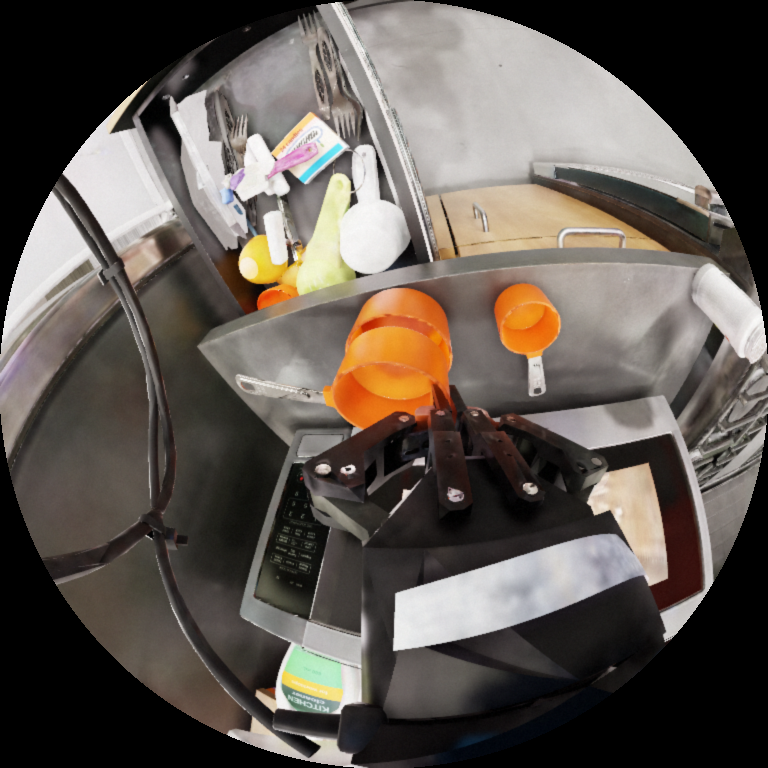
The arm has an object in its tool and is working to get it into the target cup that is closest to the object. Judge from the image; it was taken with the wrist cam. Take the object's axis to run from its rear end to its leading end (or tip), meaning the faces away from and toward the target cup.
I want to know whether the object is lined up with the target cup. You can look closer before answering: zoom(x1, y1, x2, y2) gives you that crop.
zoom(290, 200, 510, 420)
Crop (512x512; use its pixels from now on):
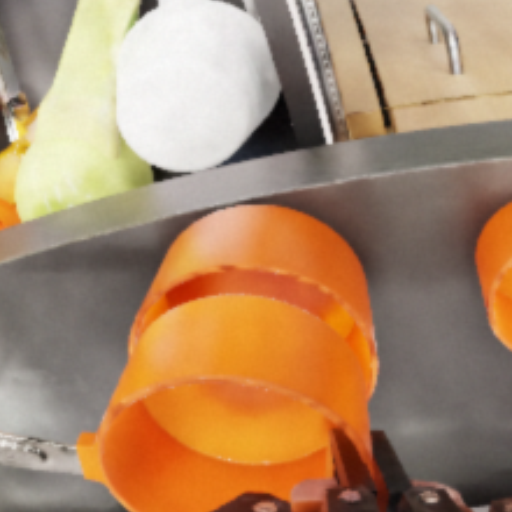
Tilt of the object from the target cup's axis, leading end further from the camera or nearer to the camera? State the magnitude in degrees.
0 degrees
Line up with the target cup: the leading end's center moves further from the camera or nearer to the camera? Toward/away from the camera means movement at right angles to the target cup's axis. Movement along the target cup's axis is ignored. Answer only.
further
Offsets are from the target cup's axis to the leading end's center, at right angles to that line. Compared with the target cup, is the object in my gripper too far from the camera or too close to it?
It's too close to the camera.
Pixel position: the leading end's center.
(246, 388)
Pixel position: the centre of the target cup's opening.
(251, 370)
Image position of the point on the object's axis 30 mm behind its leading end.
(233, 467)
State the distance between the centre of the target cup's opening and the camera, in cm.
21.7 cm
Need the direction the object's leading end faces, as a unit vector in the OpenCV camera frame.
[0.14, -0.74, 0.66]
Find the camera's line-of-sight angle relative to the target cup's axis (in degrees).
43 degrees
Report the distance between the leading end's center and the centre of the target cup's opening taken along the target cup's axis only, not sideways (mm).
28.2 mm
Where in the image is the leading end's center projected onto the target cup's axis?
(241, 430)
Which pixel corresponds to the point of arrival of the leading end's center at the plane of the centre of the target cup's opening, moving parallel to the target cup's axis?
(255, 328)
